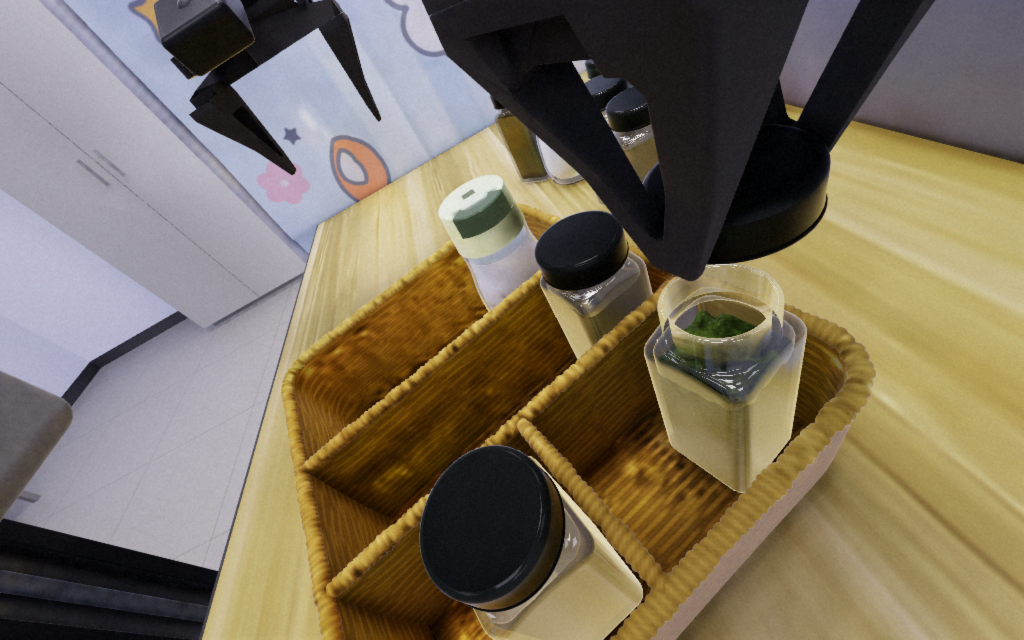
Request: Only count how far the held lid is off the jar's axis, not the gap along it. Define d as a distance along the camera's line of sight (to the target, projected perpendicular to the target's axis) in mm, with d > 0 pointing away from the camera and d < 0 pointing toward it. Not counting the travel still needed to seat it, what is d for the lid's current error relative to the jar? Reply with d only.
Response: 3
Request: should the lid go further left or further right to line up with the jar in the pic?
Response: further left
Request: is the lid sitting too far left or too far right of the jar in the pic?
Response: too far right
